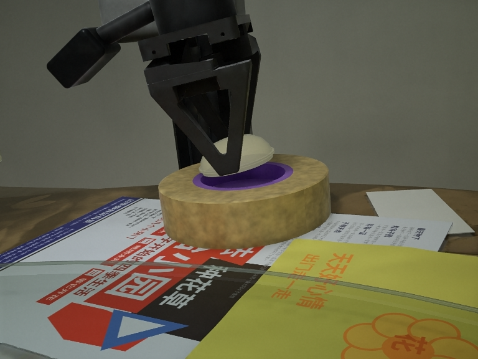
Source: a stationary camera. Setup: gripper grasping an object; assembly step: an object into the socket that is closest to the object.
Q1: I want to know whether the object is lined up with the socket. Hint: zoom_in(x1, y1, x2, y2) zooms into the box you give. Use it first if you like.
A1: zoom_in(160, 90, 310, 240)
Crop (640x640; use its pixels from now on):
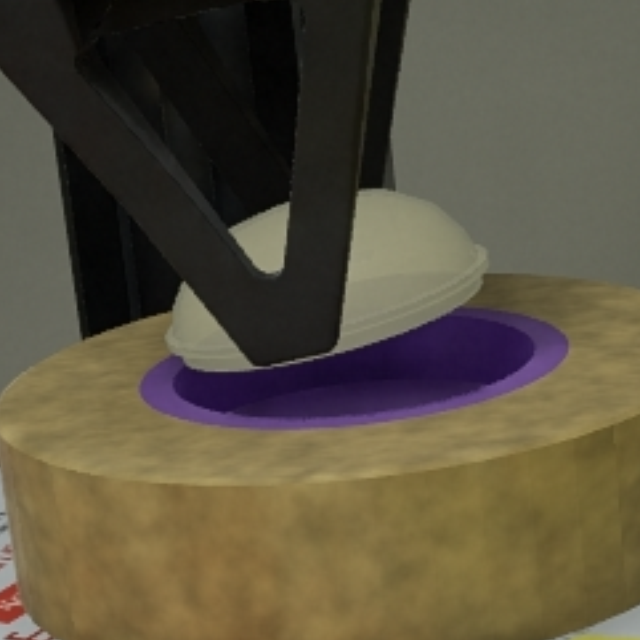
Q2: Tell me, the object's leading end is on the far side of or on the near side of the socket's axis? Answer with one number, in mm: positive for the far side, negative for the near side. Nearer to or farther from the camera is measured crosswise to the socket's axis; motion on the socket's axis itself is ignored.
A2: 3.9
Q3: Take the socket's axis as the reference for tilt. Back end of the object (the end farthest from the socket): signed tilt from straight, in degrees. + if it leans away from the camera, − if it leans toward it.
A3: 1.8°
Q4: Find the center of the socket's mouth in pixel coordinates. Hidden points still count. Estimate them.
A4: [353, 362]
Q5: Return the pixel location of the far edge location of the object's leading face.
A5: [330, 286]
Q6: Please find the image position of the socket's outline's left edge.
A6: [172, 382]
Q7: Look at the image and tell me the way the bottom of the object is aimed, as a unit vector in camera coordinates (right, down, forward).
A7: [0.25, 0.94, 0.24]
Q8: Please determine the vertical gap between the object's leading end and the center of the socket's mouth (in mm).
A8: 7.4
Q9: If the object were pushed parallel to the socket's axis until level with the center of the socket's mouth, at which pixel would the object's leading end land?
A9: [336, 358]
